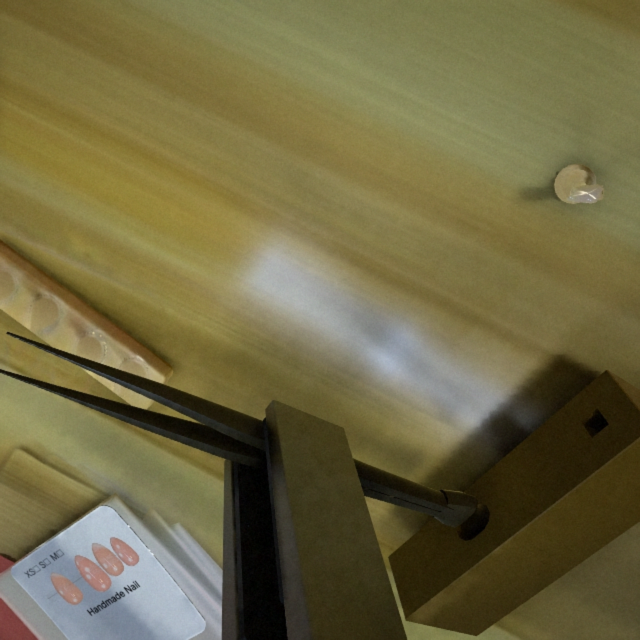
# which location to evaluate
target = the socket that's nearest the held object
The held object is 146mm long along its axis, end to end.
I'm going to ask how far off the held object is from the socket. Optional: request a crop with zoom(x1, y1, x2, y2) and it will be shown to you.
zoom(350, 380, 570, 600)
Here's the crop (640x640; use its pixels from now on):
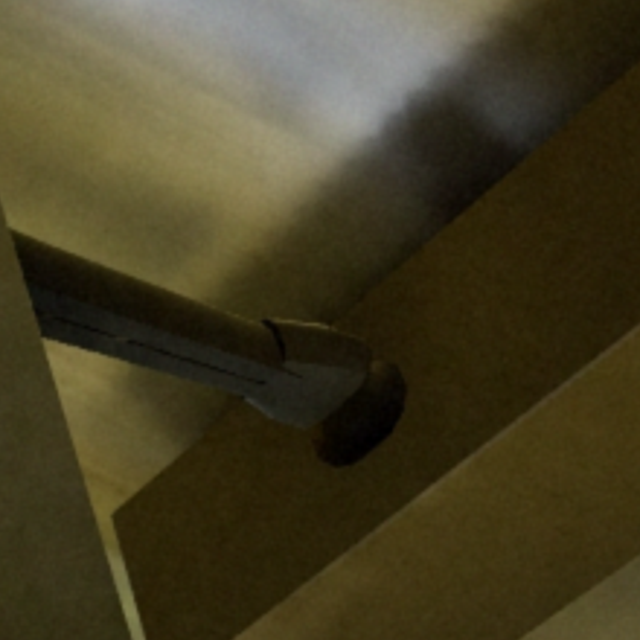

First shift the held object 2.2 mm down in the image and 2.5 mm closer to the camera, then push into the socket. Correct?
No. That move goes the wrong way. Move the held object 2.2 mm down in the image and 2.5 mm farther from the camera. Then push it straight in.

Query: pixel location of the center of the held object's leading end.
(339, 386)

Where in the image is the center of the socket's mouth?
(358, 414)

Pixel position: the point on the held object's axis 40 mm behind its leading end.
(65, 291)

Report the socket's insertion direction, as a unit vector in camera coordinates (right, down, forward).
[0.80, 0.39, 0.46]

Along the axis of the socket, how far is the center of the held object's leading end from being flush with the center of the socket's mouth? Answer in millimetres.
6.9 mm

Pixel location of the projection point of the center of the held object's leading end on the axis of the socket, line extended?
(317, 400)

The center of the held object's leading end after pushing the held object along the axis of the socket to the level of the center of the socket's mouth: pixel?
(380, 401)
